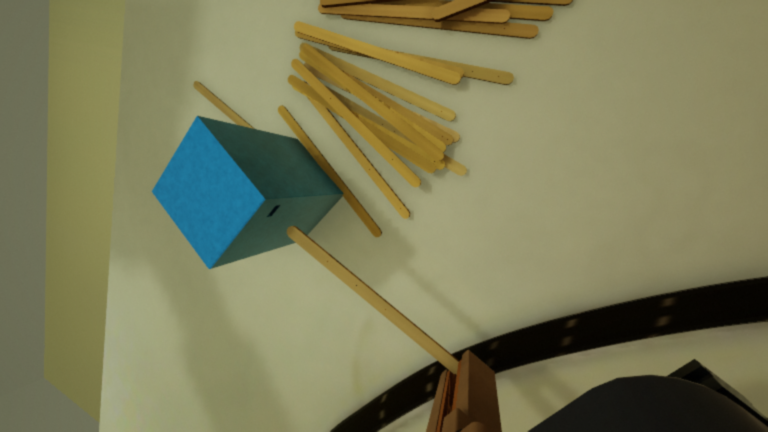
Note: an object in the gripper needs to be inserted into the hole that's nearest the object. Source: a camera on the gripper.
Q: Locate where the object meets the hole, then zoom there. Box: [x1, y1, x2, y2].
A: [240, 180, 340, 280]
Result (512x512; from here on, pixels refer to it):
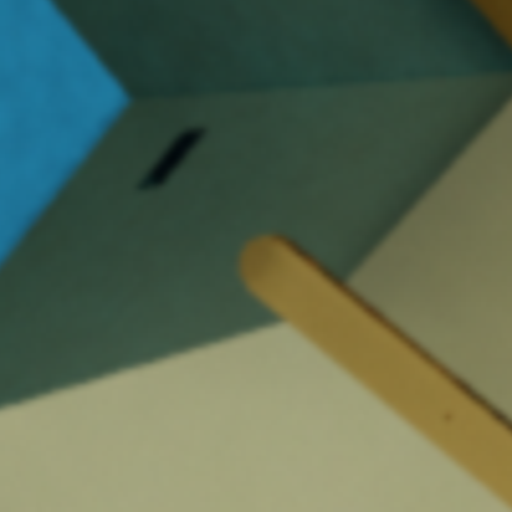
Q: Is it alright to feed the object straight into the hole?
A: No. Swing the object's tail end 10 degrees left, pivoting on its leading end. Turn it 4 degrees counterclockwise, as seen from its tail end. Move the object 4.1 mm to the near side. Then guide it straight in.
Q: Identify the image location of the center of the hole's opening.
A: [171, 159]
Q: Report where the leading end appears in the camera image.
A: [247, 247]
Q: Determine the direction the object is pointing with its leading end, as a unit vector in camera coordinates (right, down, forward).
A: [-0.78, -0.62, 0.10]
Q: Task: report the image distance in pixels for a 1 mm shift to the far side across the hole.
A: 4.6
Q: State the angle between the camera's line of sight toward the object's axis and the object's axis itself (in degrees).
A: 72
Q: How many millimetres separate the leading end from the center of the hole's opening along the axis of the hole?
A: 9.2 mm
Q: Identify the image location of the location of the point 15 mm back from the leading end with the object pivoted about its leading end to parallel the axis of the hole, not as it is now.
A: [351, 374]
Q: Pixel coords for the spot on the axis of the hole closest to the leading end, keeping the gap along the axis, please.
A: [235, 237]
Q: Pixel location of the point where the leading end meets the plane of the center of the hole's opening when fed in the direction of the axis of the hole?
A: [186, 171]
